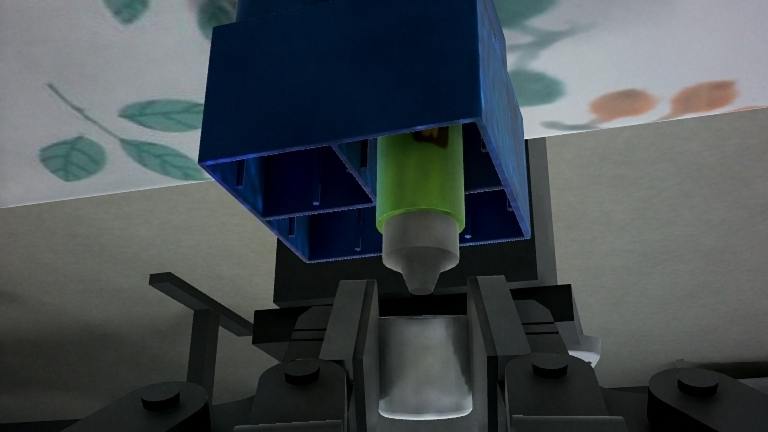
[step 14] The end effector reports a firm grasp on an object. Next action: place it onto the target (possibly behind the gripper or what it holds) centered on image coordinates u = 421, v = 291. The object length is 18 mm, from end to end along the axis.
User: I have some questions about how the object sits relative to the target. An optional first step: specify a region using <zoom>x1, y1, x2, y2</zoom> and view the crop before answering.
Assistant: <zoom>310, 200, 540, 430</zoom>
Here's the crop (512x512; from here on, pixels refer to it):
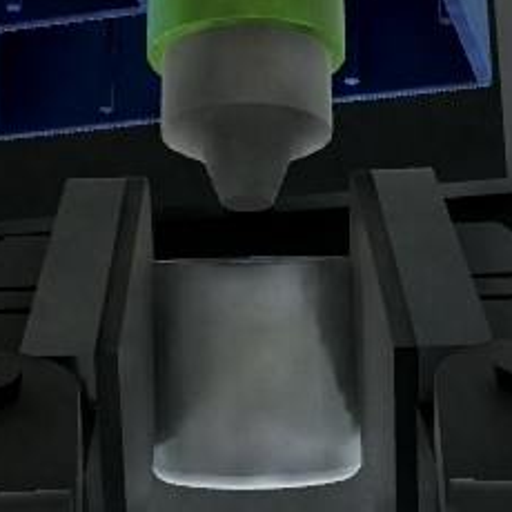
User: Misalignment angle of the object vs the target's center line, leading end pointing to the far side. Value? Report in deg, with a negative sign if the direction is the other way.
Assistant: -18
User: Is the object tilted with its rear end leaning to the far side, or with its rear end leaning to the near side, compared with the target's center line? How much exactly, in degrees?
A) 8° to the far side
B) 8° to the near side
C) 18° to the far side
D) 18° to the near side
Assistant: C
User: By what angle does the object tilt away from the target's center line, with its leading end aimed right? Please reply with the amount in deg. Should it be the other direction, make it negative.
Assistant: -1
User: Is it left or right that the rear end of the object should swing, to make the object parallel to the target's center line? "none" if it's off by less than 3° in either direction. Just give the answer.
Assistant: none
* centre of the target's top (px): (247, 203)
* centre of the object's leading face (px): (249, 259)
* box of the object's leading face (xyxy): [147, 255, 353, 262]
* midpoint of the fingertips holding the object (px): (253, 314)
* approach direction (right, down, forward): [0.01, -0.91, 0.41]
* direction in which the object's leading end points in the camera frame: [-0.03, -0.99, 0.10]
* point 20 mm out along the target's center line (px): (249, 432)
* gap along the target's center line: 5.0 mm
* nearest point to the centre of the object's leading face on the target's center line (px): (247, 258)
